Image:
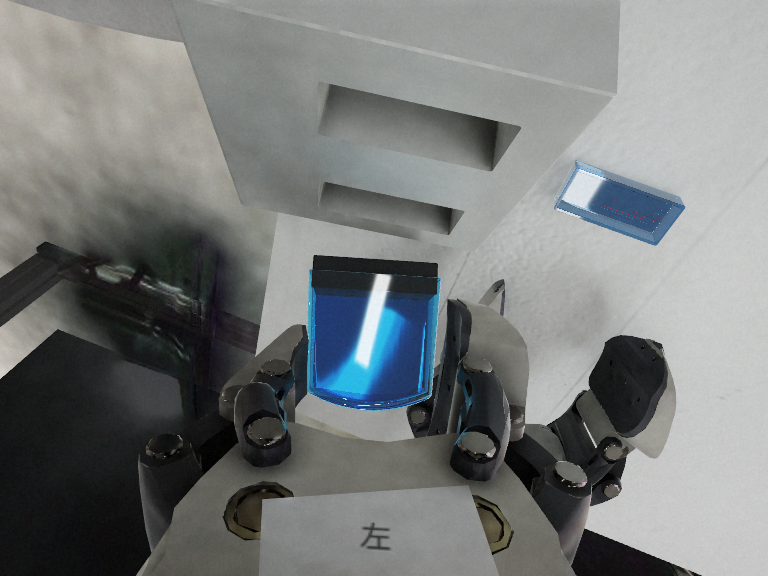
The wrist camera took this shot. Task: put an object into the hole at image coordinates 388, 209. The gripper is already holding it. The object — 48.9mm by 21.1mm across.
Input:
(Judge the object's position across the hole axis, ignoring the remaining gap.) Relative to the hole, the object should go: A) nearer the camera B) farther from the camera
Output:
A
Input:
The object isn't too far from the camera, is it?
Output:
Yes, it is.
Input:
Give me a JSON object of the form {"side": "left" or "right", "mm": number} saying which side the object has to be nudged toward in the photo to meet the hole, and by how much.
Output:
{"side": "right", "mm": 1}
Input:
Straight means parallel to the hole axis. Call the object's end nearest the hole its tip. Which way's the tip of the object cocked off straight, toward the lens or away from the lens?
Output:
Toward
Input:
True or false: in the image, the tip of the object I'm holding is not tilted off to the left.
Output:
False
